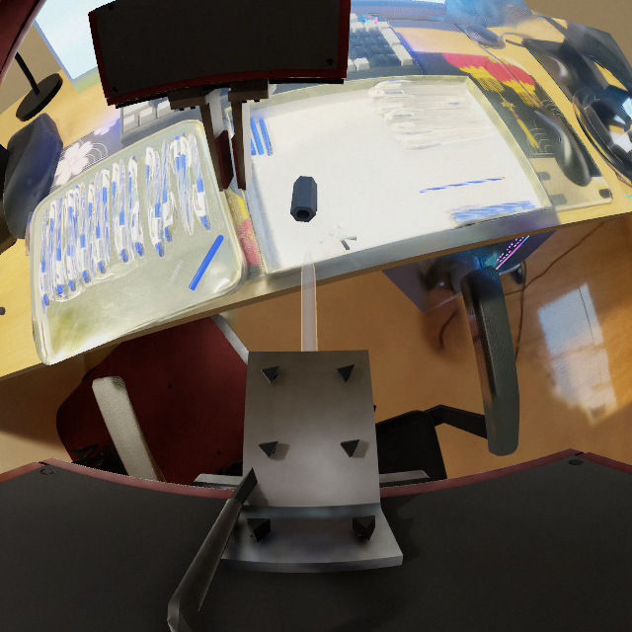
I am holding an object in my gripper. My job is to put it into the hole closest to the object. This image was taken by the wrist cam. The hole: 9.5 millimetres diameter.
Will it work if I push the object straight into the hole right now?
Not yet. Tilt the object's tail end 3.1° to the left, pivoting on its leading end. Shift the object 0.0052 m to the left and 0.0023 m further from the camera. Then slide it straight in.
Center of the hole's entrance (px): (303, 214)
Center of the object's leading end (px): (308, 252)
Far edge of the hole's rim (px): (302, 218)
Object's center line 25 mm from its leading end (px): (308, 284)
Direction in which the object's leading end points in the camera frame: [-0.02, -0.89, 0.45]
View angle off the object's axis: 51.6°
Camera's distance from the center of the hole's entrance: 23.2 cm
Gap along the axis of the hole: 0.0365 m
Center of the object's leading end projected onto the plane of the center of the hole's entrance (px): (310, 212)
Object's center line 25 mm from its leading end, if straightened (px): (306, 284)
